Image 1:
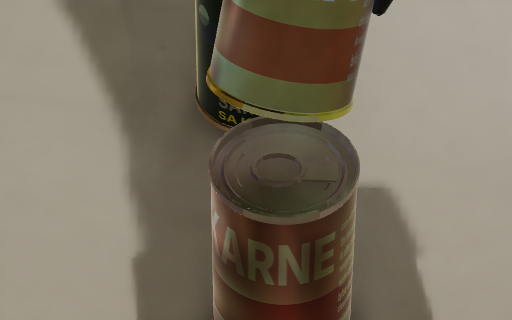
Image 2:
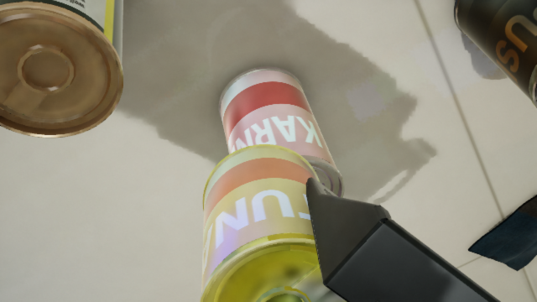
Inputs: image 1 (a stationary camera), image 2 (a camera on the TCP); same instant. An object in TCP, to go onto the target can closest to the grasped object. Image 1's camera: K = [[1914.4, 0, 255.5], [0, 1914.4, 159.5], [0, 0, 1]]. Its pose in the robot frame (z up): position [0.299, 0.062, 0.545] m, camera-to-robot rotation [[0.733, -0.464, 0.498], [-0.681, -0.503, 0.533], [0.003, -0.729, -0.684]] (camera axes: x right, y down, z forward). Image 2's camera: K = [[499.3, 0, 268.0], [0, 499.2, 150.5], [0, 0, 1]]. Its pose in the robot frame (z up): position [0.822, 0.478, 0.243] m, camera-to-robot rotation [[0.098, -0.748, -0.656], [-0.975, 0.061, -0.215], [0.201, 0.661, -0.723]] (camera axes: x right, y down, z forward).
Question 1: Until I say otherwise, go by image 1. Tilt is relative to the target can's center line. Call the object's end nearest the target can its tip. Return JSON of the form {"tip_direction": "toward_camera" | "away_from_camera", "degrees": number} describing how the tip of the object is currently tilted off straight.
{"tip_direction": "toward_camera", "degrees": 19}
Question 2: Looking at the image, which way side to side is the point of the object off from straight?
Left
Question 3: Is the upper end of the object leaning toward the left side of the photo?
No
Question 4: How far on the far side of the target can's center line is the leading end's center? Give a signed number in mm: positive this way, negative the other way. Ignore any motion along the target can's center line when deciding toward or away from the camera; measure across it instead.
+24.8
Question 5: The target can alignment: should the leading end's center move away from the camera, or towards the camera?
Towards
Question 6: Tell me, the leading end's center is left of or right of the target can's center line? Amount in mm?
Left, 2.1 mm
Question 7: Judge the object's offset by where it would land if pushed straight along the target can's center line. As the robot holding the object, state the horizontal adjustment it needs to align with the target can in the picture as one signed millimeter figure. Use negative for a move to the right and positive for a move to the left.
-2.1 mm
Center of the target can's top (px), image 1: (284, 163)
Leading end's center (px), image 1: (279, 91)
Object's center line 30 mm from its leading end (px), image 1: (294, 13)
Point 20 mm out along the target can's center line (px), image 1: (285, 121)
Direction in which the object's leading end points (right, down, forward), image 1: [-0.17, 0.90, 0.40]
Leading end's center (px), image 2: (262, 199)
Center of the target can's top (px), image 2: (293, 200)
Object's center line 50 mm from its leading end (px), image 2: (275, 263)
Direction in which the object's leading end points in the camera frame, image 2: [-0.10, -0.37, 0.92]
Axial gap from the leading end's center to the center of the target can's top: 12.0 mm
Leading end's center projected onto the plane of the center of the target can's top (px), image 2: (257, 180)
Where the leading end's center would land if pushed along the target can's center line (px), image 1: (279, 116)
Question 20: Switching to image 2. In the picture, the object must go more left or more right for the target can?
More right
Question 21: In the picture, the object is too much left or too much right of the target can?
Too much left
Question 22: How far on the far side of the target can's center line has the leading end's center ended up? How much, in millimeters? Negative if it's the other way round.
-20.8
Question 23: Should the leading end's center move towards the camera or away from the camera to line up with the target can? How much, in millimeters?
Away, 20.8 mm
